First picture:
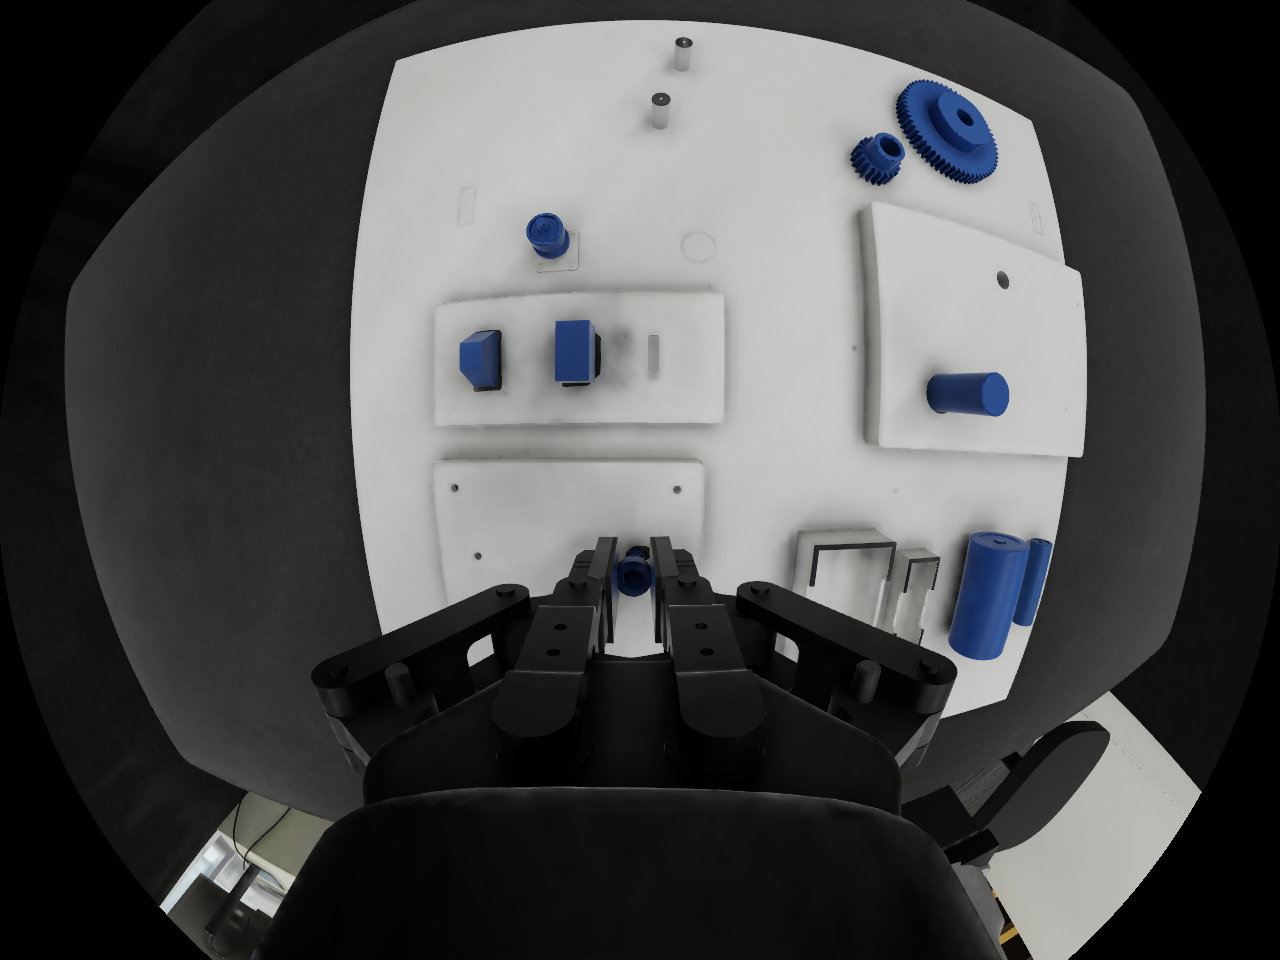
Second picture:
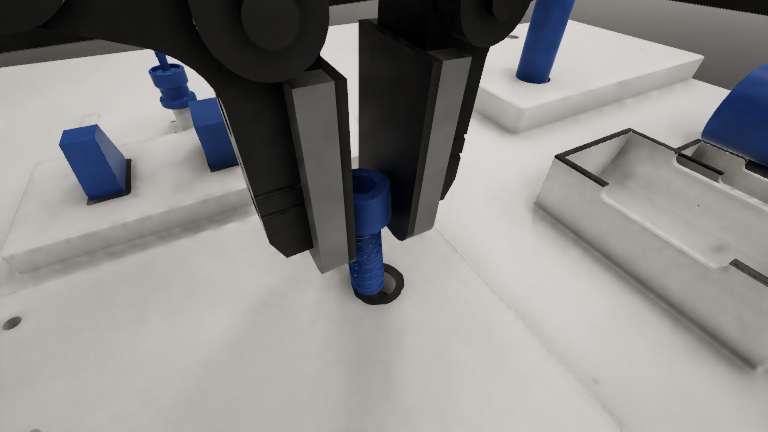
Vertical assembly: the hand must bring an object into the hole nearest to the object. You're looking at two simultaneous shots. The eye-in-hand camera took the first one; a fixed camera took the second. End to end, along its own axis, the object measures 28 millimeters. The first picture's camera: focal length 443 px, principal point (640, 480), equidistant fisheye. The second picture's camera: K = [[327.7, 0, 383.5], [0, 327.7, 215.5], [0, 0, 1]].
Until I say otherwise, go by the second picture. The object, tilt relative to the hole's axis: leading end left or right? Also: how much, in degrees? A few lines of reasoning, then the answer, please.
Leading end at (368, 282)
20 mm back along its center line: (362, 217)
If it were straight, that would be at (365, 224)
The difference has a component of 3.3 px left
At about 4.86 px/mm, that's 3.3 / 4.86 = 0.7 mm
Its rear end leans asin(0.7 / 20) = 2° that way, so its leading end points right
Answer: 2° right

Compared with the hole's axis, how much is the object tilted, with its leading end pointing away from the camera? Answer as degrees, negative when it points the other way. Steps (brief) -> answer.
Leading end at (368, 282)
20 mm back along its center line: (362, 217)
If it were straight, that would be at (365, 224)
The difference has a component of 6.9 px away from the camera
At about 3.37 px/mm, that's 6.9 / 3.37 = 2.0 mm
Its rear end leans asin(2.0 / 20) = 6° that way, so its leading end points towards the camera
Answer: -6

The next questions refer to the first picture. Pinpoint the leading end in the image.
(634, 558)

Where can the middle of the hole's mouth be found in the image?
(640, 560)

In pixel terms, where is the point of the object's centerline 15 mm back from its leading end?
(634, 569)

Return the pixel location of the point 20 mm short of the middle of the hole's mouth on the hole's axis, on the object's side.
(639, 580)

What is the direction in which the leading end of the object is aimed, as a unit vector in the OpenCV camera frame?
[0.00, -0.07, 1.00]

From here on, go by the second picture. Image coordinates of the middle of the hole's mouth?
(377, 282)

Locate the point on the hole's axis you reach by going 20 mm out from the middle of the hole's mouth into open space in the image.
(377, 225)

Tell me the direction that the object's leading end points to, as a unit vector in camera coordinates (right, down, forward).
[0.03, 0.79, 0.61]

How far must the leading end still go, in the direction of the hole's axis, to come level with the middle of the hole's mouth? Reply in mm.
0.6 mm

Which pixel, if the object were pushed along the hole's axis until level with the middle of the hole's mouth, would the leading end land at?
(368, 283)

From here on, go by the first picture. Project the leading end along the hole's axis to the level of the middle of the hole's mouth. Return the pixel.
(634, 558)
